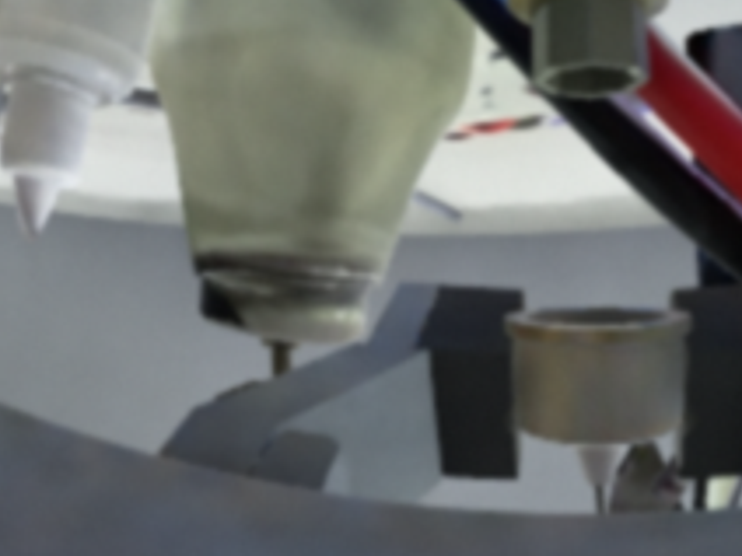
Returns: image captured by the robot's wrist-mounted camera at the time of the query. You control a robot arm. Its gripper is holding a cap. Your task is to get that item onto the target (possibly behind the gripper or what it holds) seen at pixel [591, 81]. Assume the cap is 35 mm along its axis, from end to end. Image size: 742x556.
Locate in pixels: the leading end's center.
[597, 316]
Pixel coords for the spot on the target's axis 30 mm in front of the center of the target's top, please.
[600, 339]
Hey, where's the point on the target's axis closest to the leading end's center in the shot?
[599, 316]
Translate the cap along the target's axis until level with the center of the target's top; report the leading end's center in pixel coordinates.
[589, 76]
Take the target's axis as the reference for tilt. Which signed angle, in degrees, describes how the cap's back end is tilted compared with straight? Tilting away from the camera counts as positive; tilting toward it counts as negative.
+7°
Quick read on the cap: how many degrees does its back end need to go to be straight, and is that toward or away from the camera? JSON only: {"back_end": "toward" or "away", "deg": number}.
{"back_end": "toward", "deg": 7}
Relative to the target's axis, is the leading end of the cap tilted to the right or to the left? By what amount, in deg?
1° right
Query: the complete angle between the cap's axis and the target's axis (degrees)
8
